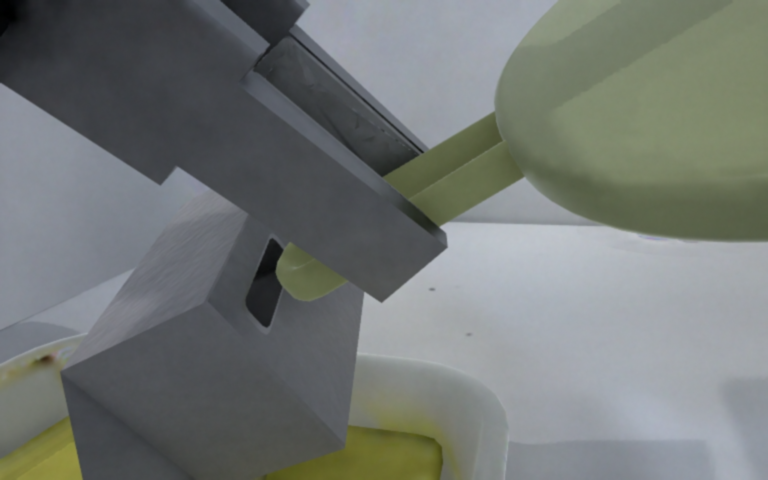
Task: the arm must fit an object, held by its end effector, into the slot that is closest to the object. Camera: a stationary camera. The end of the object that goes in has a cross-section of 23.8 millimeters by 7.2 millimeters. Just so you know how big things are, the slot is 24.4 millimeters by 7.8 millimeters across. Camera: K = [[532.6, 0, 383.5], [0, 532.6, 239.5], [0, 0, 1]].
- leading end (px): (285, 273)
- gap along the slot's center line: 4 mm
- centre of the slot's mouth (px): (269, 279)

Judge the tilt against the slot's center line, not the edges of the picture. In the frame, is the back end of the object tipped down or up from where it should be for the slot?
up

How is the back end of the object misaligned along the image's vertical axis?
Tilted up
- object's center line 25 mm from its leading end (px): (381, 216)
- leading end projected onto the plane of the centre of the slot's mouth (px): (270, 280)

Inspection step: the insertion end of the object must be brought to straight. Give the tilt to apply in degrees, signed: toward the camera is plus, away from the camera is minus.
1.6°

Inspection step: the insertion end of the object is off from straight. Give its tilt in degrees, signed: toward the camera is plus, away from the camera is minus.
-1.6°
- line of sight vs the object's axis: 59.3°

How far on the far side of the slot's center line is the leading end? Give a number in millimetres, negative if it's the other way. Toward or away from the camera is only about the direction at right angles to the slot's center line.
0
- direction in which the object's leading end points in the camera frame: [-0.82, 0.47, 0.34]
